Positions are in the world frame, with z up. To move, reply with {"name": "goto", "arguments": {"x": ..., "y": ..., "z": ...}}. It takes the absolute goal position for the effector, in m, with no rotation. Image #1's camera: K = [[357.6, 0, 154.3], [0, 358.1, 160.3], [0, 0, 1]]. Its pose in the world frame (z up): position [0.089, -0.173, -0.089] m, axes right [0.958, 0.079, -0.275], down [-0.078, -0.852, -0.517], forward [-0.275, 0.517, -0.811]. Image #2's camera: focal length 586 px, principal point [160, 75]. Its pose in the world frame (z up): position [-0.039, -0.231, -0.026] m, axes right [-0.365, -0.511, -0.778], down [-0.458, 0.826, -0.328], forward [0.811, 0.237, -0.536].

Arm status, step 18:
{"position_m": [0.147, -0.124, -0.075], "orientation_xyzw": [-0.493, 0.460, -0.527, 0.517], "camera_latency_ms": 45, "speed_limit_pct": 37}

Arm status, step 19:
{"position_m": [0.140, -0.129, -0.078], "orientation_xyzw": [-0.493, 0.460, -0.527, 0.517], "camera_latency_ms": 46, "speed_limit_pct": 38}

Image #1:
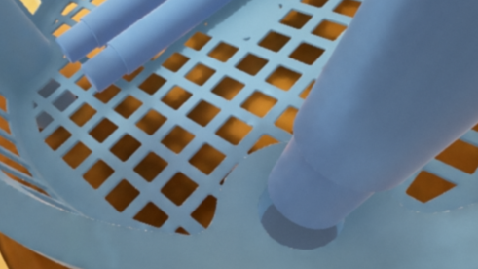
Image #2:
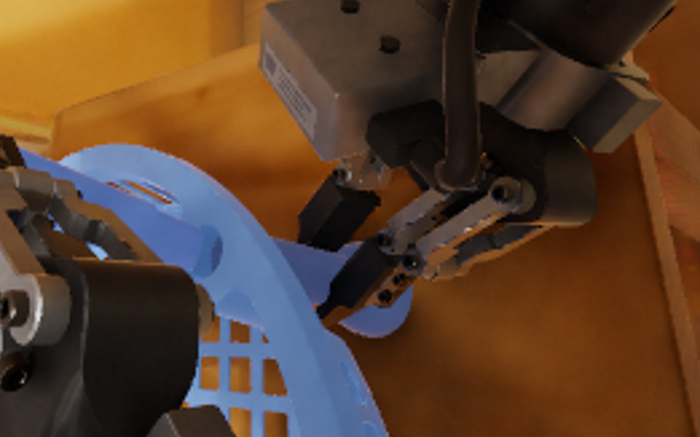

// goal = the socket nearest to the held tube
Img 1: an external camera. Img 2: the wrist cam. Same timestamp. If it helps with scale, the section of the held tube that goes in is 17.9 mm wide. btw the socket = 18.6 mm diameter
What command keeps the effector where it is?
{"name": "goto", "arguments": {"x": 0.140, "y": -0.129, "z": -0.078}}
